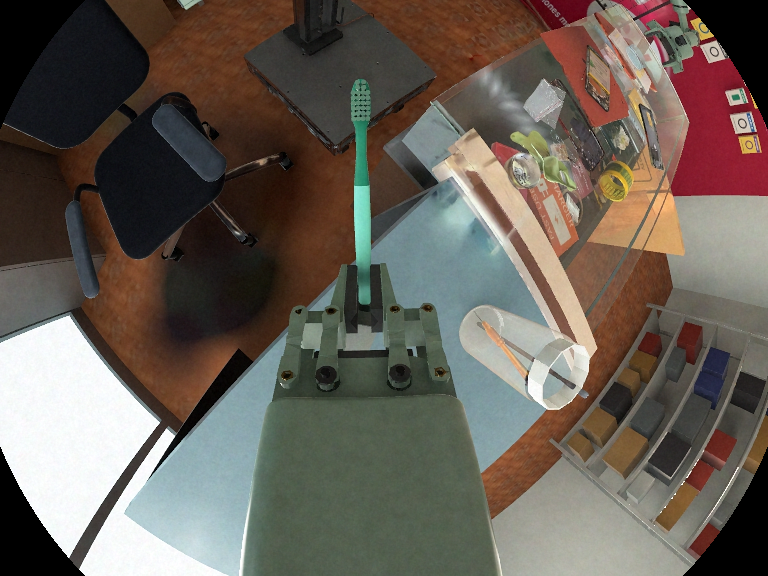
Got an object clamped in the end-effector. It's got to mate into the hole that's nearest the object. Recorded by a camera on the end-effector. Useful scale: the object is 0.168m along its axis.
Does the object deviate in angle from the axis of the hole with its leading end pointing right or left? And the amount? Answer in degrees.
right, 17 deg
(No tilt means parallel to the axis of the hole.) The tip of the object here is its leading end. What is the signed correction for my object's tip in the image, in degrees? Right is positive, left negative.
-17°
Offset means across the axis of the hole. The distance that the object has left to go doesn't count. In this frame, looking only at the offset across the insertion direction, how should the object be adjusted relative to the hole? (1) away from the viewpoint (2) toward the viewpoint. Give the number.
2
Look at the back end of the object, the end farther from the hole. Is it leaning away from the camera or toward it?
Toward it
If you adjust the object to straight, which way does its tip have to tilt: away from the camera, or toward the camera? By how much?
Toward the camera, 5 degrees
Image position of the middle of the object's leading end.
(365,303)
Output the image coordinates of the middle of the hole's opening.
(362,307)
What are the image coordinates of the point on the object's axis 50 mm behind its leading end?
(363,250)
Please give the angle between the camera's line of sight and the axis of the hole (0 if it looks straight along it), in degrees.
53 deg
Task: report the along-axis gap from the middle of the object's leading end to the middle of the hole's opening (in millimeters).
1.0 mm
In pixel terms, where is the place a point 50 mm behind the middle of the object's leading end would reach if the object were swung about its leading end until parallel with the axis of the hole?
(384,252)
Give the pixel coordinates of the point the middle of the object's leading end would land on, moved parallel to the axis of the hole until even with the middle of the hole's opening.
(364,304)
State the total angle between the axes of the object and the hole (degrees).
18 deg
